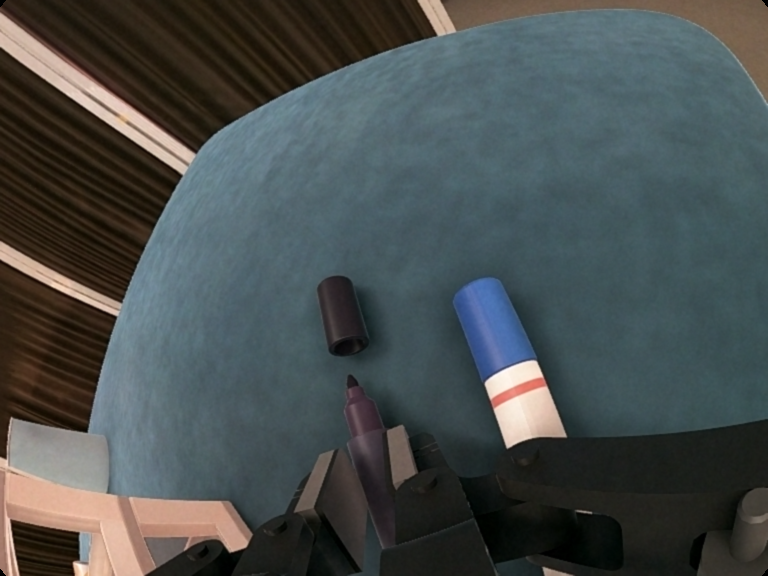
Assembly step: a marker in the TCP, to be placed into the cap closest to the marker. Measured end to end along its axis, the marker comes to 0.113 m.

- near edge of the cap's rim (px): (347, 340)
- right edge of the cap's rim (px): (364, 343)
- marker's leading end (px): (349, 374)
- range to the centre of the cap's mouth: 13.5 cm
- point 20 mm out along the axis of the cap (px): (360, 391)
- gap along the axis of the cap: 13.4 mm
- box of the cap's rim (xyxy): [334, 339, 364, 354]
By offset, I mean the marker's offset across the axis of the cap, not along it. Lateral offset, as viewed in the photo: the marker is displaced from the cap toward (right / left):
Left
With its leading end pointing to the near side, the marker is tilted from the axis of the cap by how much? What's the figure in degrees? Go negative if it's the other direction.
-2
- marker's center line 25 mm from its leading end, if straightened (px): (365, 436)
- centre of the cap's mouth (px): (349, 347)
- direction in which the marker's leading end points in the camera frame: [-0.32, -0.74, 0.59]
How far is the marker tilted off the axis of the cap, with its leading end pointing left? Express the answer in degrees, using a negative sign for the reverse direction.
3
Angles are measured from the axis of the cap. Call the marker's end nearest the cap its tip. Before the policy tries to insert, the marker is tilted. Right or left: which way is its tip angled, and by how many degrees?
Left, 3 degrees
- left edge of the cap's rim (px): (334, 350)
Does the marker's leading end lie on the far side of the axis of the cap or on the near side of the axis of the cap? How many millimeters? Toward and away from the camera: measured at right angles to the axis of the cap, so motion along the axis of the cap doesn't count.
near side, 3.3 mm
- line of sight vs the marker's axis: 66°
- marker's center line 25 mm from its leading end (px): (369, 435)
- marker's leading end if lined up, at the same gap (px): (356, 376)
